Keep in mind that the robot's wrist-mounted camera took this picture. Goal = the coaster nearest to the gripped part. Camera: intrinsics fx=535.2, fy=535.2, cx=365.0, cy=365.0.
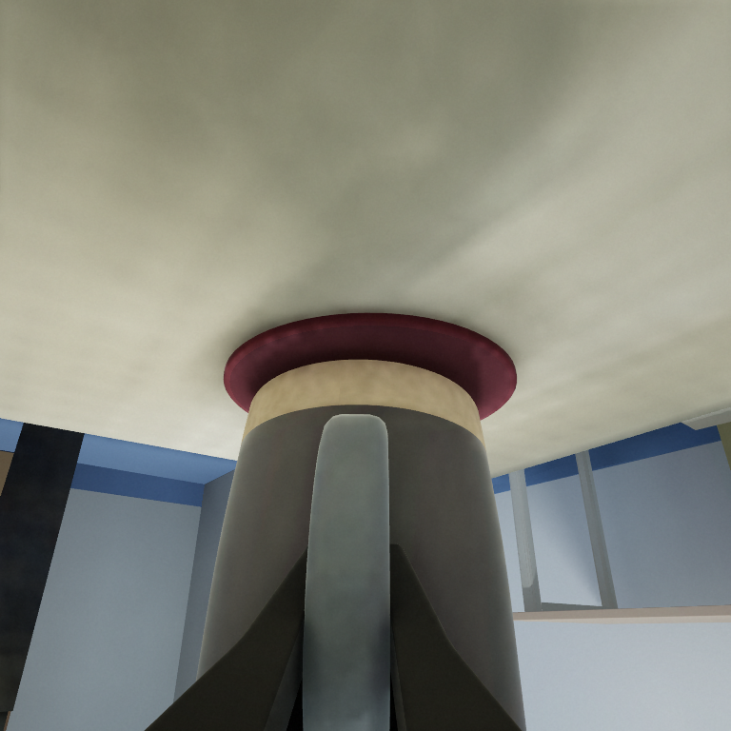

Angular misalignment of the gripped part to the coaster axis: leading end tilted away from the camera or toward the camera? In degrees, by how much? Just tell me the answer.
5° away

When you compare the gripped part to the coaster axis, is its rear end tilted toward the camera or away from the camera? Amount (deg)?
5° toward

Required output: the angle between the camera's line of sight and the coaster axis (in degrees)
66

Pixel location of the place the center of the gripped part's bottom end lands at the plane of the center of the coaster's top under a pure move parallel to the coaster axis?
[364, 404]

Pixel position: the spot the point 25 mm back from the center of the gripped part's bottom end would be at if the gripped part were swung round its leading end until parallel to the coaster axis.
[364, 495]

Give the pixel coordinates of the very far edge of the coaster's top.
[369, 442]

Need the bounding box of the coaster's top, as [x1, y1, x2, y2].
[222, 321, 517, 441]

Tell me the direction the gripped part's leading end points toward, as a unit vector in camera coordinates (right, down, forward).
[0.02, -0.84, 0.54]

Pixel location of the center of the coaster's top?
[369, 395]

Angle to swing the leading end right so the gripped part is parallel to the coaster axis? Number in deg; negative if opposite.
-1

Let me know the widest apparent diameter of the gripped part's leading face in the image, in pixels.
227

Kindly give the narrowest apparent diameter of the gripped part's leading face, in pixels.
105

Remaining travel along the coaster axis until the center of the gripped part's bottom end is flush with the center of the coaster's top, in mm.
5 mm

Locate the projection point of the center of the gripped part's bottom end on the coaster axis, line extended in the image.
[369, 411]

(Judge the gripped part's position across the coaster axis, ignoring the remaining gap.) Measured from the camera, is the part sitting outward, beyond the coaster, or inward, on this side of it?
Outward

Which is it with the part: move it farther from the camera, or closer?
Move it closer to the camera, 7 mm.

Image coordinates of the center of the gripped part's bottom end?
[364, 419]
